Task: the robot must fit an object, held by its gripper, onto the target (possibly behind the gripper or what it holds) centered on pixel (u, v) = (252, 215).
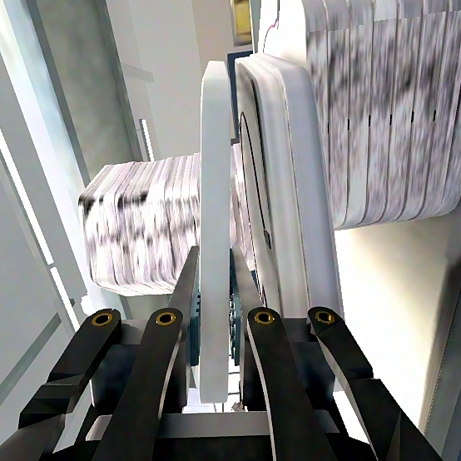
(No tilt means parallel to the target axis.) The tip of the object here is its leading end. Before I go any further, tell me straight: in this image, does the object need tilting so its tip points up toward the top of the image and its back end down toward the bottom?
Yes
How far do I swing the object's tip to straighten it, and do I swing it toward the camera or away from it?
5°, toward the camera
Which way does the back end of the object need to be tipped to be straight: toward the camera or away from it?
The back end needs to be tipped away from the camera.
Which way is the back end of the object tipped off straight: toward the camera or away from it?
The back end is tipped toward the camera.
